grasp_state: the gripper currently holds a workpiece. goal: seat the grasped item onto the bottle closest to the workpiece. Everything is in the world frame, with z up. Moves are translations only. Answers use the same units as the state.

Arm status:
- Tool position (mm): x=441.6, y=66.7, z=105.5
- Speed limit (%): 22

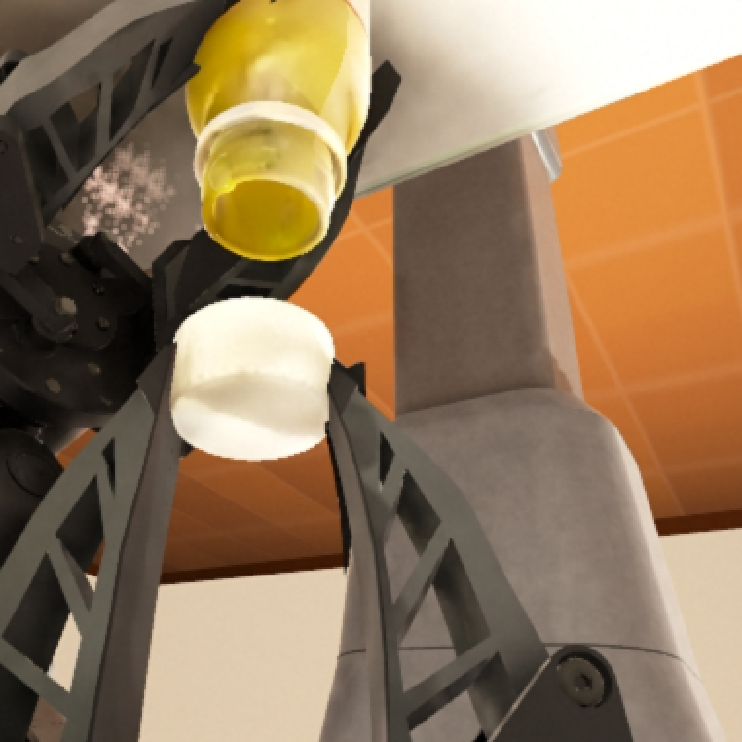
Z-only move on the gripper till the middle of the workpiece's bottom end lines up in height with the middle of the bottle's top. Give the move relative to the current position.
x=0.0, y=0.0, z=-23.7
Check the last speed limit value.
22%
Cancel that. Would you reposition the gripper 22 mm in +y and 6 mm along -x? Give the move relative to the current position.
x=-6.0, y=22.0, z=0.0
